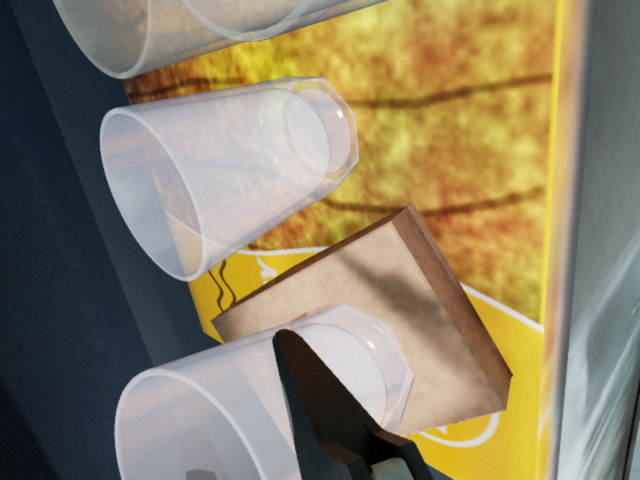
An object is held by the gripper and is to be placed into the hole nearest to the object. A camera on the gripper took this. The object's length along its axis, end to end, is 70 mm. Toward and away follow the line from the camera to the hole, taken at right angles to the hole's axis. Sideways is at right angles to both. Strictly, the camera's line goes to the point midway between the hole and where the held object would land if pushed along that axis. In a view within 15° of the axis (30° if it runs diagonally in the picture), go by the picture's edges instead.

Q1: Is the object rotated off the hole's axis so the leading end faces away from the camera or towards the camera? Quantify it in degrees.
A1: 2° away
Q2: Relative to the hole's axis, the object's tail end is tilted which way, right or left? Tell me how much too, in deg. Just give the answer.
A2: 12° left
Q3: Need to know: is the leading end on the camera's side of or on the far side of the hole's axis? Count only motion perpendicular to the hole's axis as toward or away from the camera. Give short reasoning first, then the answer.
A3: Leading end at (356, 365), hole at (341, 364)
Gap along the axis ≈ 5.7 mm
Pushed straight in, it lands at (362, 356)
Its miss has a component of 18.7 px towards the camera
Scale that way ≈ 2.3 px/mm
Offset = 18.7 / 2.3 = 8.1 mm
Answer: Camera's side
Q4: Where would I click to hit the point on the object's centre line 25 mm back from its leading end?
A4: (311, 397)
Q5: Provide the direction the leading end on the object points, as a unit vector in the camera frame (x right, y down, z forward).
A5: [0.57, -0.15, 0.80]
